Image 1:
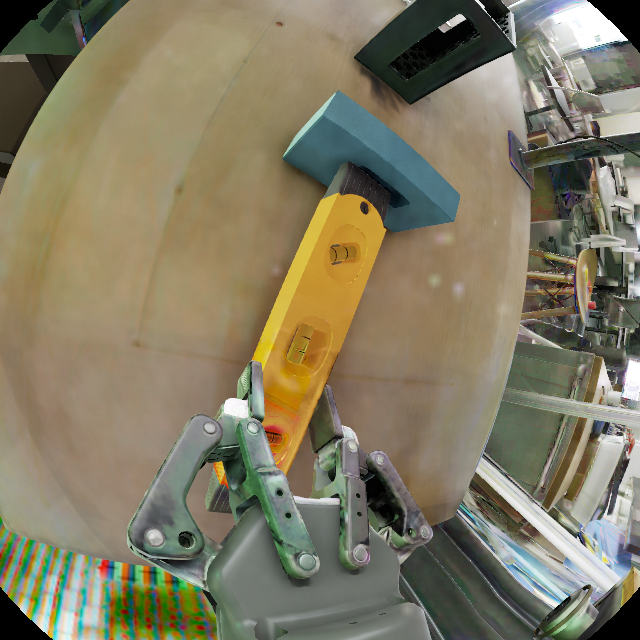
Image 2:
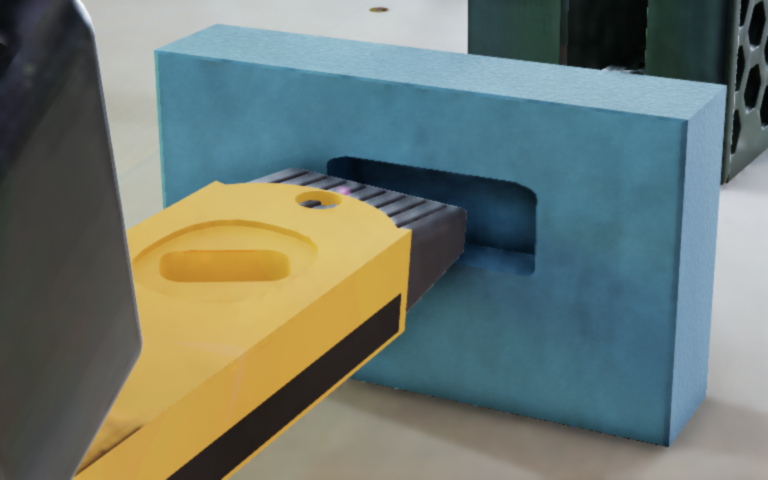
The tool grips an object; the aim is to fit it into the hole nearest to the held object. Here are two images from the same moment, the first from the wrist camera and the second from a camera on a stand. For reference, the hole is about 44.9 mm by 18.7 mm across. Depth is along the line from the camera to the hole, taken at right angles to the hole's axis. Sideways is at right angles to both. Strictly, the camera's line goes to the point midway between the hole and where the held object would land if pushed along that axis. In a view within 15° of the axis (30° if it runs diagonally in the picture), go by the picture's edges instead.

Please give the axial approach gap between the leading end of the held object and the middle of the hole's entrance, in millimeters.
0

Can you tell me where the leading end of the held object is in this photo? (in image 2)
[377, 207]

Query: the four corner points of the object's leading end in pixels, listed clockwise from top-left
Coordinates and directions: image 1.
[341, 163], [350, 159], [392, 194], [382, 197]

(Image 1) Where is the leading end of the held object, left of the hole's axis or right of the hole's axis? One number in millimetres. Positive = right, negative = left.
-10

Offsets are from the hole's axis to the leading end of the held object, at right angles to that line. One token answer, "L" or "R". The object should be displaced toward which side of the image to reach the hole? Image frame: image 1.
R

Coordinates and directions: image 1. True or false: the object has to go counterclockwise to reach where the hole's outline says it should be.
True.

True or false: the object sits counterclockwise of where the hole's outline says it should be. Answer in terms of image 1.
False.

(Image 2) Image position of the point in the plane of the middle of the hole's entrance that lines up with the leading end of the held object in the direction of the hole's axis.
[377, 207]

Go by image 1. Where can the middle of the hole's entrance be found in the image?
[380, 188]

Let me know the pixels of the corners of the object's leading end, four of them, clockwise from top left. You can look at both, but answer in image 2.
[292, 164], [470, 206], [466, 253], [290, 208]

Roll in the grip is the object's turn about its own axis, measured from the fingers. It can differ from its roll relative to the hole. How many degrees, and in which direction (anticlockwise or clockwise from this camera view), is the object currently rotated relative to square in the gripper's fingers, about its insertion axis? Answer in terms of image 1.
5°, clockwise

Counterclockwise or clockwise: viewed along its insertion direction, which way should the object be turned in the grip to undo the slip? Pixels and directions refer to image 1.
It should be turned counterclockwise in the grip.

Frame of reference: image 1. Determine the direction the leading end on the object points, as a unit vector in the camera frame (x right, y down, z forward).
[0.37, -0.92, 0.08]

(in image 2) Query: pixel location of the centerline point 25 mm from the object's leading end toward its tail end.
[316, 249]

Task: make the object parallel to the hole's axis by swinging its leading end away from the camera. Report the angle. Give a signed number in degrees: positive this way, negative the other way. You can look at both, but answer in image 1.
0

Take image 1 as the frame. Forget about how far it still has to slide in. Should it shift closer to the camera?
No

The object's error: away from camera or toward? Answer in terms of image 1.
Toward the camera.

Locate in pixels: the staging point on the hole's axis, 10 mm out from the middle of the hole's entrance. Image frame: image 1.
[375, 199]

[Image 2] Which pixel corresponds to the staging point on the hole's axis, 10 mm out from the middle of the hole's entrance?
[405, 230]

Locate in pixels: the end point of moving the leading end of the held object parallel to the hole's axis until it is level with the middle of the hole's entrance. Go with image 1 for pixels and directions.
[367, 179]

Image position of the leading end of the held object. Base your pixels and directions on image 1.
[367, 179]

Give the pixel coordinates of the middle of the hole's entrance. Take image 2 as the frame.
[428, 214]

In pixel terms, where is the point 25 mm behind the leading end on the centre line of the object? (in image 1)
[355, 208]

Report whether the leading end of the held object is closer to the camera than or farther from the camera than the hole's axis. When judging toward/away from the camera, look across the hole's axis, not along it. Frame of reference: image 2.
Farther
